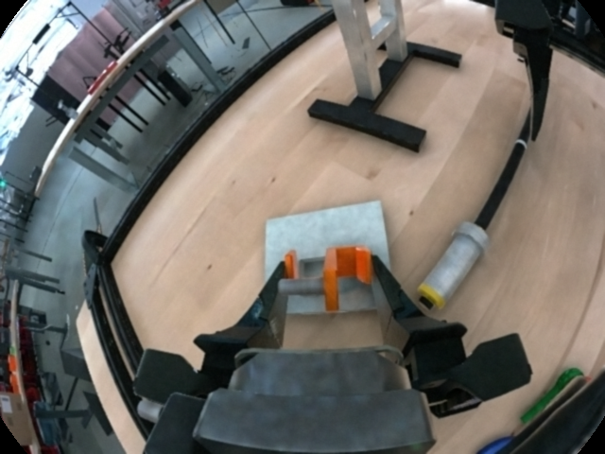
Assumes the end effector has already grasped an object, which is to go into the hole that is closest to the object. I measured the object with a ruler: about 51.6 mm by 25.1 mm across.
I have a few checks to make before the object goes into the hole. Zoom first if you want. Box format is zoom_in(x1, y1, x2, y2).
zoom_in(220, 170, 400, 350)
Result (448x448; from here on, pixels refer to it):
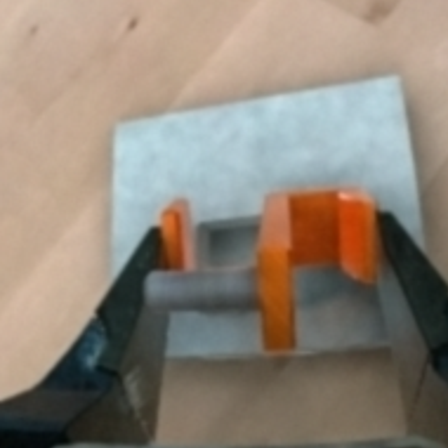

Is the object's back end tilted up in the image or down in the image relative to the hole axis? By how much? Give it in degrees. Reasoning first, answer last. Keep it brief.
Leading end at (268, 237)
50 mm back along its center line: (263, 297)
If it were straight, that would be at (208, 185)
The difference has a component of 109.6 px down in the image
At about 4.99 px/mm, that's 109.6 / 4.99 = 22.0 mm
Its back end leans asin(22.0 / 50) = 26° that way, so its leading end points up in the image
So: down, 26°

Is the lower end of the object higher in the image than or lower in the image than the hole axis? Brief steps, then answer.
Leading end at (268, 237), hole at (288, 259)
Gap along the axis ≈ 10.3 mm
Pushed straight in, it lands at (277, 244)
Its miss has a component of 15.5 px up in the image
Scale that way ≈ 3.41 px/mm
Offset = 15.5 / 3.41 = 4.5 mm
So: higher

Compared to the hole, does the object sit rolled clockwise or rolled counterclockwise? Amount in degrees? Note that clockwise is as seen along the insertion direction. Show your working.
Across its leading end, its midline runs from (175, 242) to (363, 230)
Matched to the hole, that would run from (176, 247) to (362, 226)
So it's rolled about 3° clockwise
So: clockwise, 3°

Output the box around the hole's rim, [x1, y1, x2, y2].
[197, 200, 385, 314]

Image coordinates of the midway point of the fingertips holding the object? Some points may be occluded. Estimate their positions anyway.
(268, 233)

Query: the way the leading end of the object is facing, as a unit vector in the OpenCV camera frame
[0.12, -0.08, 0.99]

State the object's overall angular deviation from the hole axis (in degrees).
28°
